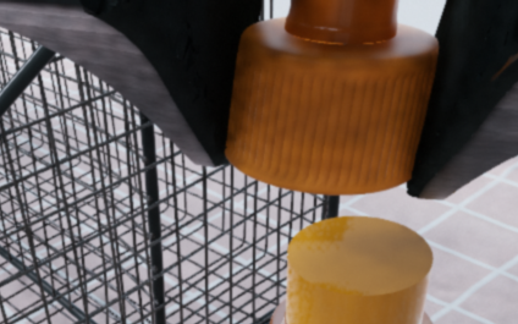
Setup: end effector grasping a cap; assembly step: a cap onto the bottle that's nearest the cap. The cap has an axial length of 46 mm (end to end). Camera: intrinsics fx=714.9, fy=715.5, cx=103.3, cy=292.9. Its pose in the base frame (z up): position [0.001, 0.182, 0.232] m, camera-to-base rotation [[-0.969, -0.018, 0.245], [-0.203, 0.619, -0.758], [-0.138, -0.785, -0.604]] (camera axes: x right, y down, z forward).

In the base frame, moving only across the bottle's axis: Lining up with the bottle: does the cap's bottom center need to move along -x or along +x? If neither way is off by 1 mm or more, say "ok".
-x
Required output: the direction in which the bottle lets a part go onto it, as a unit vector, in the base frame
[0.00, 0.00, -1.00]
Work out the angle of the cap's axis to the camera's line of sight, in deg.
69 degrees
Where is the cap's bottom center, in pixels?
(318, 156)
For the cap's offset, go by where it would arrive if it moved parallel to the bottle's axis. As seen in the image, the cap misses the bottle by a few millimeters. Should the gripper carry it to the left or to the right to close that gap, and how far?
To the right, 7.8 mm
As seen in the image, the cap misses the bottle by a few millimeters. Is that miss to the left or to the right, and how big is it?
To the left, 7.8 mm
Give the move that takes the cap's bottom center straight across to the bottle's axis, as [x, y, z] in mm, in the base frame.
[-7.9, -0.8, 0.0]
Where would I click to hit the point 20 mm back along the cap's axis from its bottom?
(338, 33)
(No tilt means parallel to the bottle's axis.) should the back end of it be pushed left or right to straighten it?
left
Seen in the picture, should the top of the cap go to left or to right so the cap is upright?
left
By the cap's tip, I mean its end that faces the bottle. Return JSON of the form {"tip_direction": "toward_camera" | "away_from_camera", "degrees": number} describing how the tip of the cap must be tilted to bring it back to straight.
{"tip_direction": "away_from_camera", "degrees": 7}
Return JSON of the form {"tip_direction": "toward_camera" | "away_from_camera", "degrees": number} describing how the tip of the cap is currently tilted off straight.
{"tip_direction": "toward_camera", "degrees": 7}
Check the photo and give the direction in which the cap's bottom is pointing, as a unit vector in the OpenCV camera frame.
[0.01, 0.84, 0.54]
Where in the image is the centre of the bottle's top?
(357, 252)
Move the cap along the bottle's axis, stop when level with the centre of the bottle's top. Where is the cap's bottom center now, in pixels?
(313, 255)
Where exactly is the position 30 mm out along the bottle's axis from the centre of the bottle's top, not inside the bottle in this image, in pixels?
(372, 98)
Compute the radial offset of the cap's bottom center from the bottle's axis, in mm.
7.9 mm
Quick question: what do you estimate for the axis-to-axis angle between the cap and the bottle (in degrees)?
9 degrees
